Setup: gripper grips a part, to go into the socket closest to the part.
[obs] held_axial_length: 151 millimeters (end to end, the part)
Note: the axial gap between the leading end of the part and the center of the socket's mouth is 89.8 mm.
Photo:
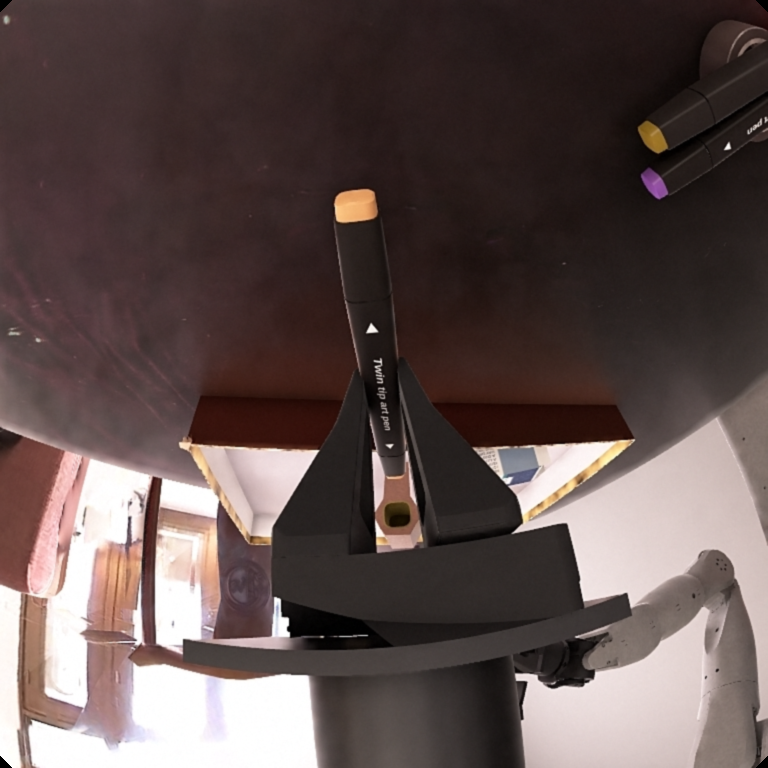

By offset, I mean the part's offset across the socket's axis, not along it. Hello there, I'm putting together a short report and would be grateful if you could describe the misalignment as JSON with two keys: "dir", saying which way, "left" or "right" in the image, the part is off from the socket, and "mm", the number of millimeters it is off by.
{"dir": "right", "mm": 6.4}
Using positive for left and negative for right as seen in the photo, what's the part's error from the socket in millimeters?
-6.4 mm
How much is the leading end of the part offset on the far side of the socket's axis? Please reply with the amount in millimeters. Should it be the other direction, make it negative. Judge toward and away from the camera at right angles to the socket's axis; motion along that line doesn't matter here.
-3.0
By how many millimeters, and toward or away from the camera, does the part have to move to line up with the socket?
3.0 mm away from the camera.
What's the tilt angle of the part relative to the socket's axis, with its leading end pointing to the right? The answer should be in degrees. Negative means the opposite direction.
-3
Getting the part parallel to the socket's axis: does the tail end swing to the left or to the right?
left
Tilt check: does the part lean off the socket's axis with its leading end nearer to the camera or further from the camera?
nearer
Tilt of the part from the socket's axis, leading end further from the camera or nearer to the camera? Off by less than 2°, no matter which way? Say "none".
nearer
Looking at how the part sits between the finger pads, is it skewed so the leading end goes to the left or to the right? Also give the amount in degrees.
right, 1°
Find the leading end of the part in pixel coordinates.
(394, 471)
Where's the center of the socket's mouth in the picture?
(397, 514)
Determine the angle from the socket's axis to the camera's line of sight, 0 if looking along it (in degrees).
17°
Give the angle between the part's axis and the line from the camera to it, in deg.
27°
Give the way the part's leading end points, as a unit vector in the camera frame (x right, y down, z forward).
[0.09, 0.64, 0.76]
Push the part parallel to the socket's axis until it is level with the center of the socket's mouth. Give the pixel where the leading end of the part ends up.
(406, 515)
